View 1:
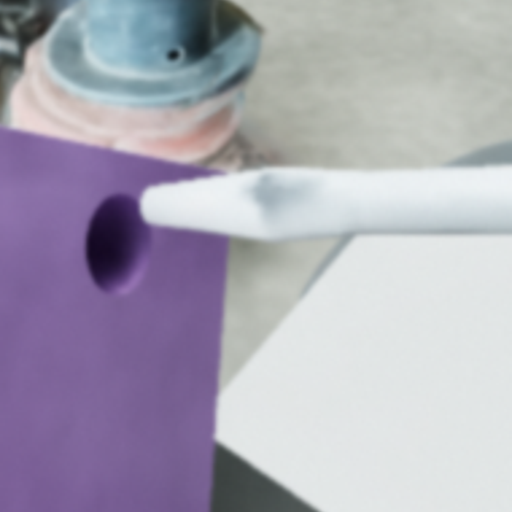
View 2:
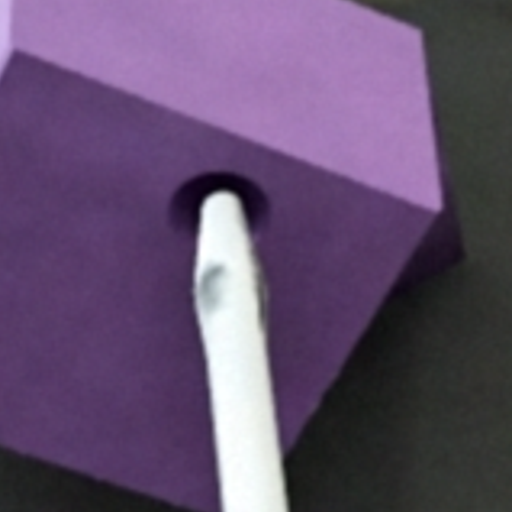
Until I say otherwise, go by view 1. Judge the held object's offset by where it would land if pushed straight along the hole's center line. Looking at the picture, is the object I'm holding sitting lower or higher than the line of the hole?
higher

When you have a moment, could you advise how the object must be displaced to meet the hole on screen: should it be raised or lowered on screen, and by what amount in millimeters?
Lowered, 3 mm

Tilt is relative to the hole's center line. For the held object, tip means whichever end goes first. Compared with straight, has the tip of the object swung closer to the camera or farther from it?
closer

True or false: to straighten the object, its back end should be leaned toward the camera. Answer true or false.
true

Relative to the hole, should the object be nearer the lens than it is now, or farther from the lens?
Farther

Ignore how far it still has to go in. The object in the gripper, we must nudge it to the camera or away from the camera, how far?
Away from the camera, 1 mm.

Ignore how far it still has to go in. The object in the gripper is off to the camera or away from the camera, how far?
To the camera, 1 mm.

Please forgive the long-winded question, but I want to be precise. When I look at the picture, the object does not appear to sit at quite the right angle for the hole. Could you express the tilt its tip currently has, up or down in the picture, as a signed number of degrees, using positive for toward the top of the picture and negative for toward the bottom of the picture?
-3°
